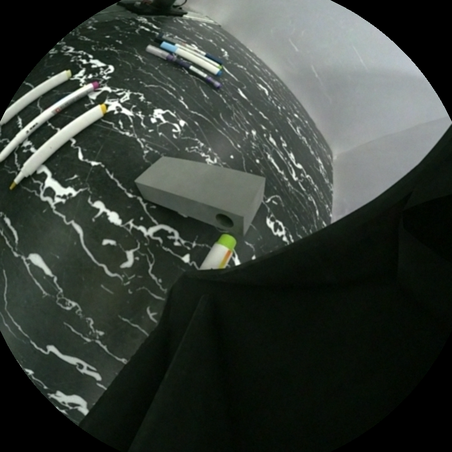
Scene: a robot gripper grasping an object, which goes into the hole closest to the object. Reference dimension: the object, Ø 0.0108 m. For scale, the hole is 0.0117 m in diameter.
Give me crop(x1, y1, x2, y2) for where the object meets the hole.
crop(190, 180, 290, 280)
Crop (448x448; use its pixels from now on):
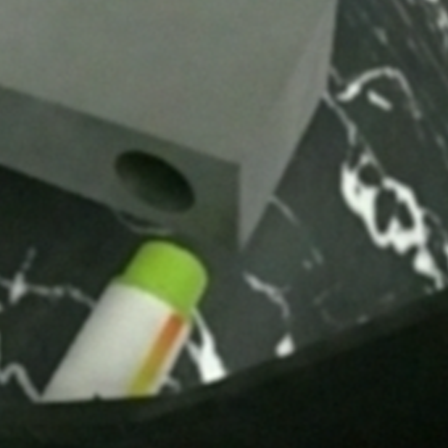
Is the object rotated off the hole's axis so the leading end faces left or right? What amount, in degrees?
0 degrees
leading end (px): (174, 263)
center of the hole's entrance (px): (154, 182)
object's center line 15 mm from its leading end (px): (116, 366)
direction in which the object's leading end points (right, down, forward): [0.45, -0.74, 0.50]
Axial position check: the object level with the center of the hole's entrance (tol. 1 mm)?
no
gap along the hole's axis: 9.5 mm
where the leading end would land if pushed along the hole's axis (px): (207, 205)
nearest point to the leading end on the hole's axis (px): (118, 238)
